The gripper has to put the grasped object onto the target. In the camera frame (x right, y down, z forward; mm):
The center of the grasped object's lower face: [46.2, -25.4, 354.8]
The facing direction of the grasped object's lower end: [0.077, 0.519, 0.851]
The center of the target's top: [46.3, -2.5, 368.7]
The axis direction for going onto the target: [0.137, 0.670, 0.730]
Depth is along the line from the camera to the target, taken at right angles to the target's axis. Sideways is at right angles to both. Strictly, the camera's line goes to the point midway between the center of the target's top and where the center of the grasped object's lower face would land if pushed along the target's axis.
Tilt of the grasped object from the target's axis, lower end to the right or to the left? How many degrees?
Left, 4 deg
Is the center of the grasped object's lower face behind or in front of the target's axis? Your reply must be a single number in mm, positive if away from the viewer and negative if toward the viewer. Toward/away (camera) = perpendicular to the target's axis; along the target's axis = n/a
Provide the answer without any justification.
7.6
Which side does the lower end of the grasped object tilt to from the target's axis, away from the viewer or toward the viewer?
Away
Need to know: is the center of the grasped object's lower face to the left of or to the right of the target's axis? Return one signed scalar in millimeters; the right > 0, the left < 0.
3.1
